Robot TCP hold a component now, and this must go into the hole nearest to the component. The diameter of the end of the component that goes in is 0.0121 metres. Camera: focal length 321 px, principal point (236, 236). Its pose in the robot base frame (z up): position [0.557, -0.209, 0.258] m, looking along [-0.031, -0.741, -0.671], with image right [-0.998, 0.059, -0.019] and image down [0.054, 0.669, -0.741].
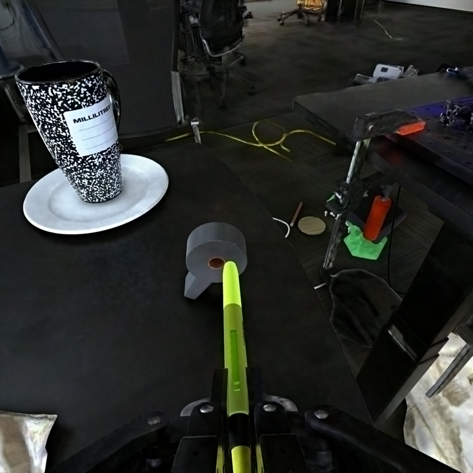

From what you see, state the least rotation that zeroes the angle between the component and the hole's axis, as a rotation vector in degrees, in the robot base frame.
[-11, 0, 0]
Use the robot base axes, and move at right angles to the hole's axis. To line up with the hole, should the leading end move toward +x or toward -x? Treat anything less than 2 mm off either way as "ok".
+x
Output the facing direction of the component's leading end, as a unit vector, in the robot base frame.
[0.00, -0.98, -0.19]
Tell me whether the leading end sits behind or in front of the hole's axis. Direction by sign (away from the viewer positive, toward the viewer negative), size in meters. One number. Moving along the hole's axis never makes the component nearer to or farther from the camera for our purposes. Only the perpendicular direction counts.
-0.0160
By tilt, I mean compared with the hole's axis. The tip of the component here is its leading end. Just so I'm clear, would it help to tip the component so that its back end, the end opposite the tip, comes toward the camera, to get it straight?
No
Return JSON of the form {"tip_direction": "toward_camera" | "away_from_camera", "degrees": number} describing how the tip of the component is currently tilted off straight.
{"tip_direction": "away_from_camera", "degrees": 11}
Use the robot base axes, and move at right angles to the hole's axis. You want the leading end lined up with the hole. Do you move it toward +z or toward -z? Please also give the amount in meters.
-z, 0.0158 m
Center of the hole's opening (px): (216, 263)
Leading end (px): (230, 265)
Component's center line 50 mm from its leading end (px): (232, 309)
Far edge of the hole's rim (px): (217, 268)
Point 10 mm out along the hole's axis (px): (216, 271)
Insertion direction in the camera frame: [-0.06, -0.67, 0.74]
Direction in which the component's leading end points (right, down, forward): [-0.05, -0.52, 0.85]
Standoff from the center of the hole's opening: 0.0178 m
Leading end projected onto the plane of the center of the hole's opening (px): (229, 249)
